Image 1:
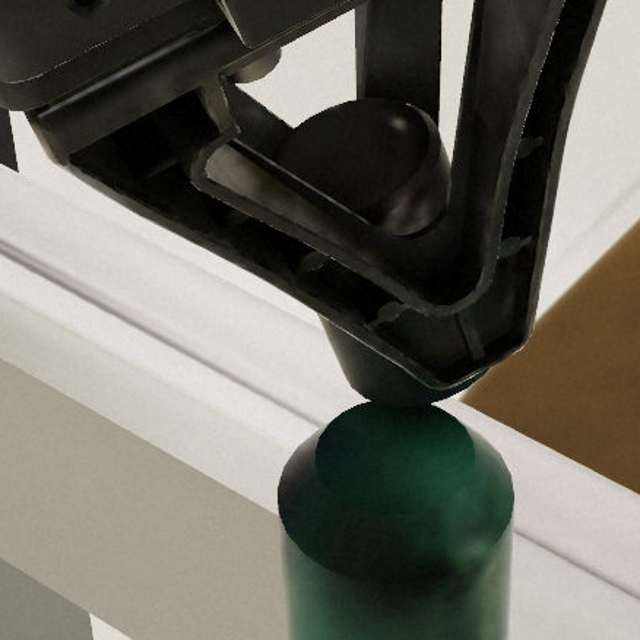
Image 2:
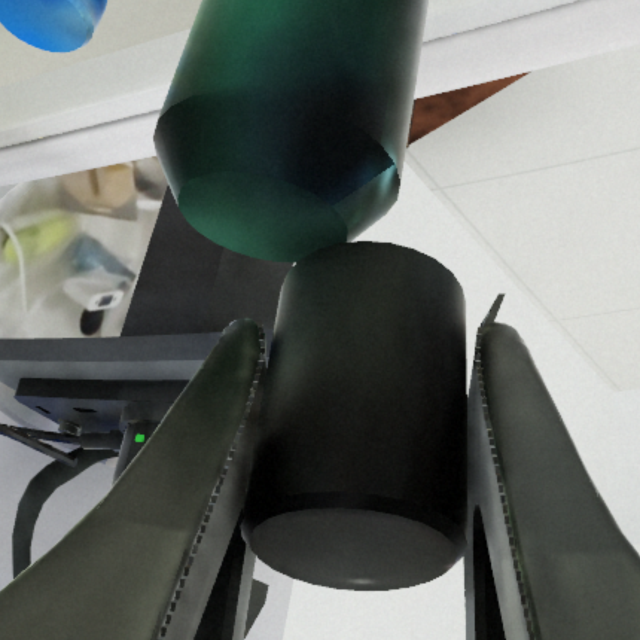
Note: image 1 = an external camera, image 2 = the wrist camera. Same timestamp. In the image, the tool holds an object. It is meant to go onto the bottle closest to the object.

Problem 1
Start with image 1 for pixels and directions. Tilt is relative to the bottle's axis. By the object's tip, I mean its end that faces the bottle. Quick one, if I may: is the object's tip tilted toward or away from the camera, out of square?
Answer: Away

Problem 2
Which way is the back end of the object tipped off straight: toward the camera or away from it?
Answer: The back end is tipped toward the camera.

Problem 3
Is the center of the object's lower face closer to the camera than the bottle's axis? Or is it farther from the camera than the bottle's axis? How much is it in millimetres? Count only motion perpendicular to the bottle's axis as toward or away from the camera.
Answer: Farther, 15.4 mm

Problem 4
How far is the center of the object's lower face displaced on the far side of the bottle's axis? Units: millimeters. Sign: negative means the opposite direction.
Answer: 15.4

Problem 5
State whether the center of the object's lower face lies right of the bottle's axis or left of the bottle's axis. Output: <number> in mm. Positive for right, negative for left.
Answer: 3.5

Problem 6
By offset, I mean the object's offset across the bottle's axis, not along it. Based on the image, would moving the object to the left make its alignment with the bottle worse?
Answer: No

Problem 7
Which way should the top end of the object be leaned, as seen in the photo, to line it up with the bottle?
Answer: Right

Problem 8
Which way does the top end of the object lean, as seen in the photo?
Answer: Left
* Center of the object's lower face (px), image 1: (423, 341)
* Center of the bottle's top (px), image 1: (395, 455)
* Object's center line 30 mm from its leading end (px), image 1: (352, 164)
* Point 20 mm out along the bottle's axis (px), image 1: (393, 333)
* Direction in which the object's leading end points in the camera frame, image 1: [0.29, 0.66, 0.69]
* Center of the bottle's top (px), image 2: (261, 220)
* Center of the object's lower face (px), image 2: (372, 303)
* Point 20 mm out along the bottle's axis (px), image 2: (219, 389)
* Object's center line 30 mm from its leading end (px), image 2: (353, 540)
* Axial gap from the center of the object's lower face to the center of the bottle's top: 3.7 mm
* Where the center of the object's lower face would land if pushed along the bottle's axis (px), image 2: (377, 275)
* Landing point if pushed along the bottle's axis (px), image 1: (423, 363)

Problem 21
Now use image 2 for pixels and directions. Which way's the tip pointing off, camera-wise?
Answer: Away from the camera.

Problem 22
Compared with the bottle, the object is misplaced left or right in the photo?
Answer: Right

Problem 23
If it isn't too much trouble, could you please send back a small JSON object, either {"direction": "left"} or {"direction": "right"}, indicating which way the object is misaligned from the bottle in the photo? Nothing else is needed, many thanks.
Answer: {"direction": "right"}
